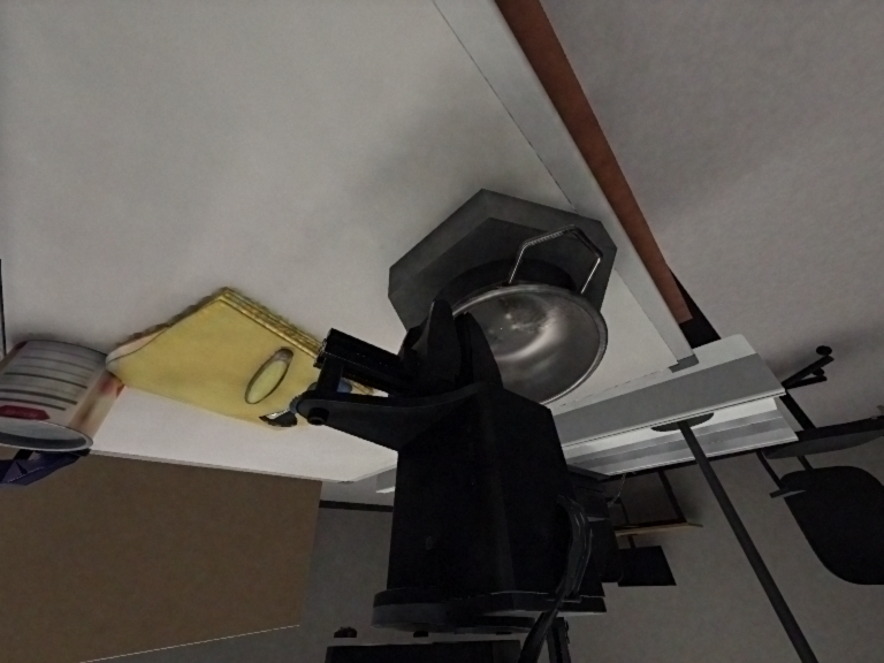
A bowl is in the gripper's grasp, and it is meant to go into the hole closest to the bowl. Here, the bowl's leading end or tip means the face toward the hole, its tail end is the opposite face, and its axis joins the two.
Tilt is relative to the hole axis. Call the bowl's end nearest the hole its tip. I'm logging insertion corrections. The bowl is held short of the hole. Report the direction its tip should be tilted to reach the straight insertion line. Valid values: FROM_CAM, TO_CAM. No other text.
TO_CAM
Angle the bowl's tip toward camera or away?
toward
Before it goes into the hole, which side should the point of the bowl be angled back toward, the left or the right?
It should be angled back toward the right.
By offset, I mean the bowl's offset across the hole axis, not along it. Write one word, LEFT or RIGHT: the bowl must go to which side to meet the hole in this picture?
RIGHT
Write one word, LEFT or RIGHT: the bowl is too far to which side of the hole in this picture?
LEFT
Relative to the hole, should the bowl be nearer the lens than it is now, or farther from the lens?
Nearer
